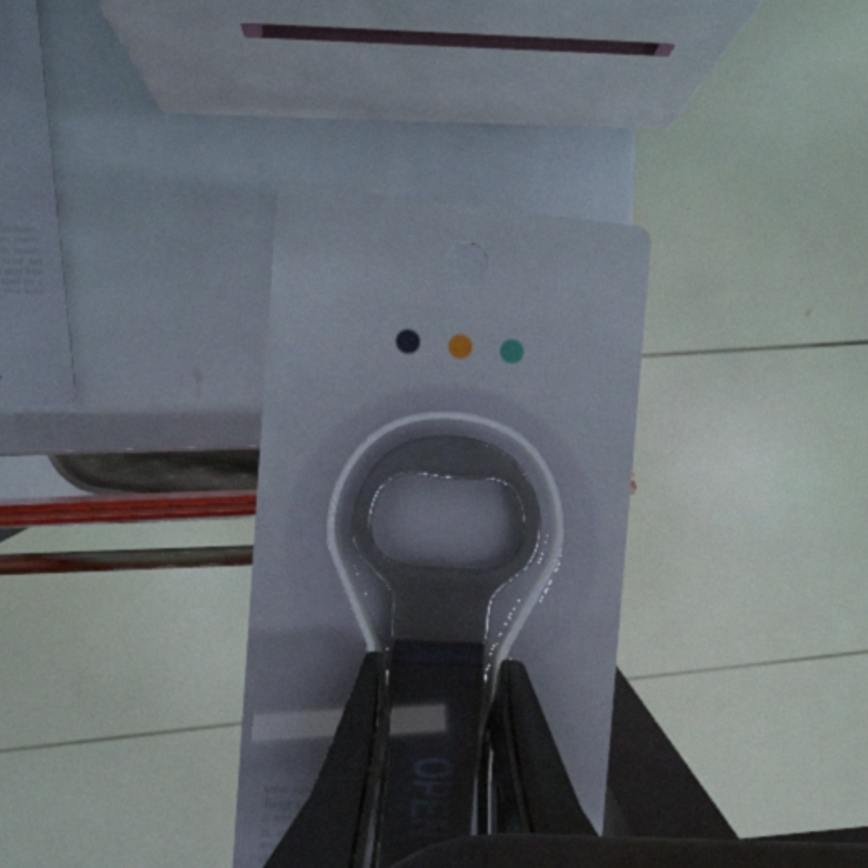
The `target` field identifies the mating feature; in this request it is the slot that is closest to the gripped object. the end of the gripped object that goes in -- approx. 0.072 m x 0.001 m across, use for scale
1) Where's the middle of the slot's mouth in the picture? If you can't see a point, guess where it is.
(465, 40)
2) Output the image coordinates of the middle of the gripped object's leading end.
(470, 206)
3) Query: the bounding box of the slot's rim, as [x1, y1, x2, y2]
[258, 23, 660, 55]
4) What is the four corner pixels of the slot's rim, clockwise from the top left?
(258, 23), (660, 43), (653, 55), (262, 37)
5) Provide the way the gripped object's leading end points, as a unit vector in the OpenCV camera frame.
[0.08, -1.00, -0.03]
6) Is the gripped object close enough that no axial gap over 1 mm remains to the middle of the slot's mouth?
No
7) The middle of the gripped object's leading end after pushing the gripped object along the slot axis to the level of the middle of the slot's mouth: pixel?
(465, 48)
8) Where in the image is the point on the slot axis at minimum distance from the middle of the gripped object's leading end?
(471, 201)
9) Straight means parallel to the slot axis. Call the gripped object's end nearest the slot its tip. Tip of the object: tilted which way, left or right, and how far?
6° to the right
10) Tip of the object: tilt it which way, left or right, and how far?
6° to the left
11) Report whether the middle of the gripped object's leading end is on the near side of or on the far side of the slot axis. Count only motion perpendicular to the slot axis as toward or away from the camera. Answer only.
Far side
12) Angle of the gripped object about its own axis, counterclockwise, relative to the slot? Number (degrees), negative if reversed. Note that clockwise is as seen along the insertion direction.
1
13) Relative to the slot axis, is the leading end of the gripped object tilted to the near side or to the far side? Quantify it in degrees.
2° to the near side
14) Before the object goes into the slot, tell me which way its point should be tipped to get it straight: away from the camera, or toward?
Away
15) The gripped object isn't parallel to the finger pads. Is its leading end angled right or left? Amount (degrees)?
0°
